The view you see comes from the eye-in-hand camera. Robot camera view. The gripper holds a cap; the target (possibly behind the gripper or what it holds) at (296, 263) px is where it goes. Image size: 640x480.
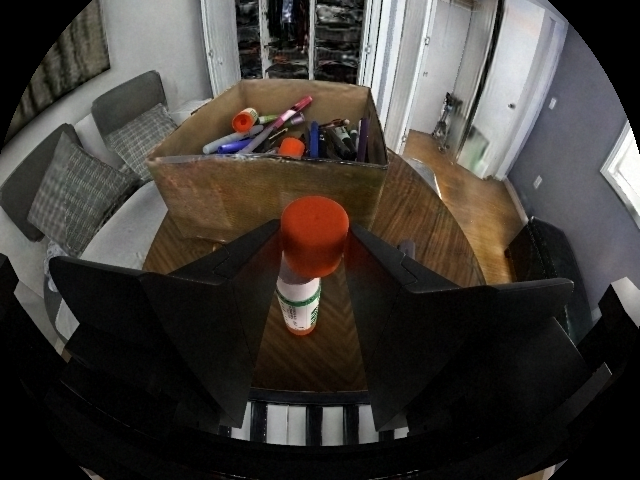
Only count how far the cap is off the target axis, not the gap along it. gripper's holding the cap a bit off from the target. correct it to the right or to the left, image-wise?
to the left
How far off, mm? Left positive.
-7 mm
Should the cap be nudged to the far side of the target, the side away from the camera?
No
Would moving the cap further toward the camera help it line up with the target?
Yes
